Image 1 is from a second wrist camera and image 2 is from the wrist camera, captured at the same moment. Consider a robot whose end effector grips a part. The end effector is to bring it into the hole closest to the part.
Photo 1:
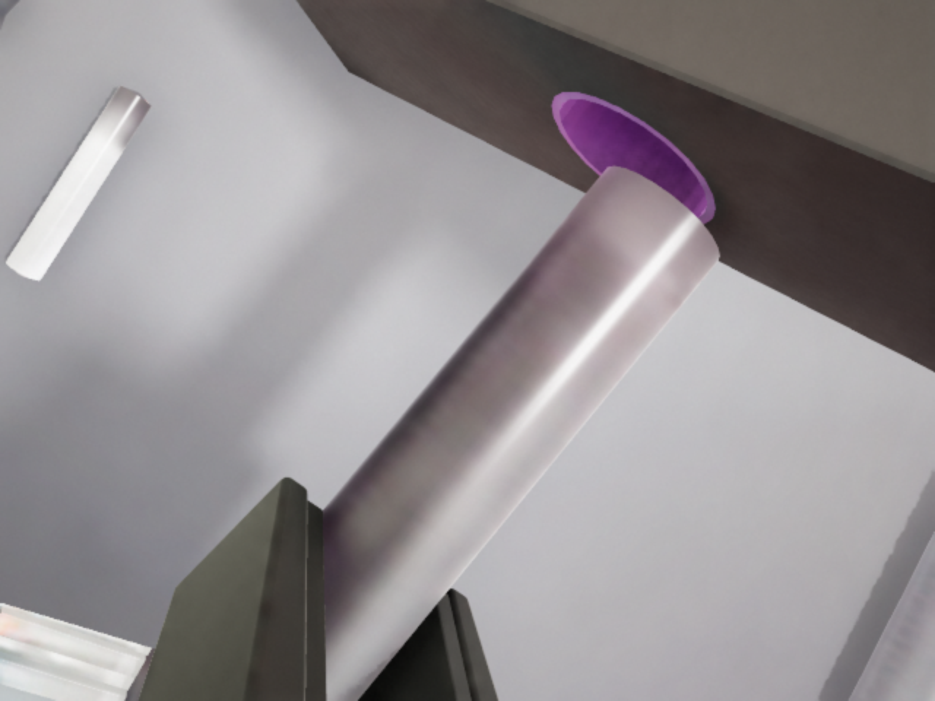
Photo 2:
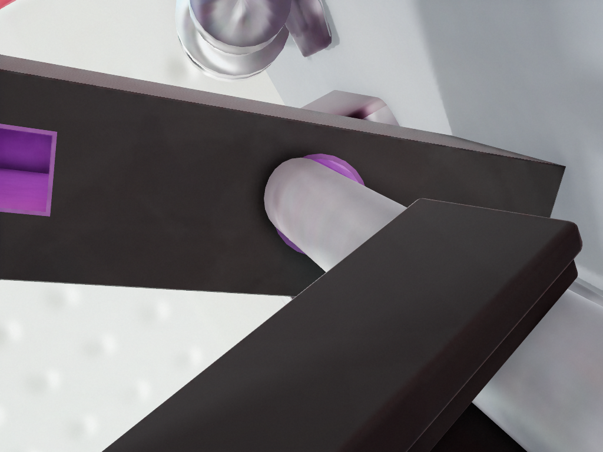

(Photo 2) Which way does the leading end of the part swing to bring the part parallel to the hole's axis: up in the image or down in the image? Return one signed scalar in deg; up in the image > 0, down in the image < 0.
-1

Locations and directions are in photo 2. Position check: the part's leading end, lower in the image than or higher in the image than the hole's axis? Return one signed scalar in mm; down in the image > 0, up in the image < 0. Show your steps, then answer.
Leading end at (299, 196), hole at (321, 206)
Gap along the axis ≈ 2.9 mm
Pushed straight in, it lands at (296, 193)
Its miss has a component of 15.2 px up in the image
Scale that way ≈ 3.75 px/mm
Offset = 15.2 / 3.75 = 4.1 mm
Answer: -4.1

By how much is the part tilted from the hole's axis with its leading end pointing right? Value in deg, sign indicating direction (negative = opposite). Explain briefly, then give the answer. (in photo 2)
Leading end at (299, 196)
50 mm back along its center line: (405, 268)
If it were straight, that would be at (387, 267)
The difference has a component of 18.4 px right
At about 5.32 px/mm, that's 18.4 / 5.32 = 3.5 mm
Its tail end leans asin(3.5 / 50) = 4° that way, so its leading end points left
Answer: -4

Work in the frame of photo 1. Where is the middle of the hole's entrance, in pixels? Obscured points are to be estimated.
(631, 161)

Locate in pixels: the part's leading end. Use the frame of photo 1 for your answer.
(667, 208)

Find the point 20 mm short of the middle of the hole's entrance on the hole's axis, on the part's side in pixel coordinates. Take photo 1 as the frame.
(550, 273)

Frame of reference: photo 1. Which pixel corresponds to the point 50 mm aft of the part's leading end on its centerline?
(441, 483)

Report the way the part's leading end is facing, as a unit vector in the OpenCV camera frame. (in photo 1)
[0.64, -0.77, 0.04]

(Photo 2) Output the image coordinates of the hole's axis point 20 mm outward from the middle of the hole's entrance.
(351, 229)

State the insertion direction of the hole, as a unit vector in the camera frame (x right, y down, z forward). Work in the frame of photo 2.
[-0.30, -0.29, 0.91]

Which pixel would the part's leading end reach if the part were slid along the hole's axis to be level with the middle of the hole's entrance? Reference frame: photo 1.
(678, 192)
